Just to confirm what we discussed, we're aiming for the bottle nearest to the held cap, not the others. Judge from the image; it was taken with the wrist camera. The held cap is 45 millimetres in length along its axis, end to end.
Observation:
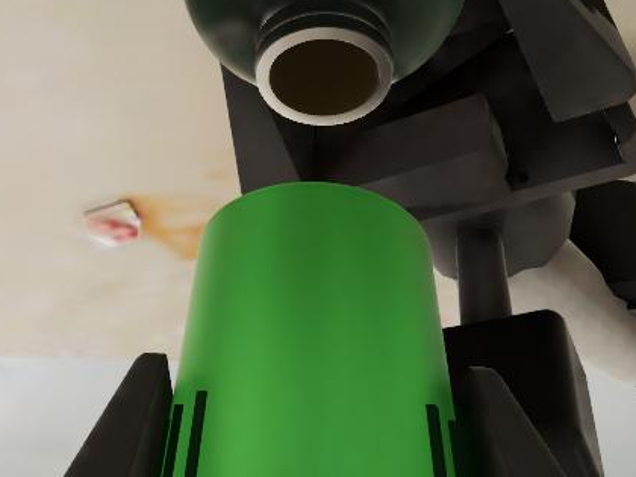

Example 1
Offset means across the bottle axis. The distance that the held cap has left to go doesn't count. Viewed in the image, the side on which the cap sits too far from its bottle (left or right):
Left

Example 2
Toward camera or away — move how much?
6.3 mm toward the camera.

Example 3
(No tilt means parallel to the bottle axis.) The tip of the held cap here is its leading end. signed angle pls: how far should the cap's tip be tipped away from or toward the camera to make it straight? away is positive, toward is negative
-6°

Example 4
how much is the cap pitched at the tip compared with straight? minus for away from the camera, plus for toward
-6°
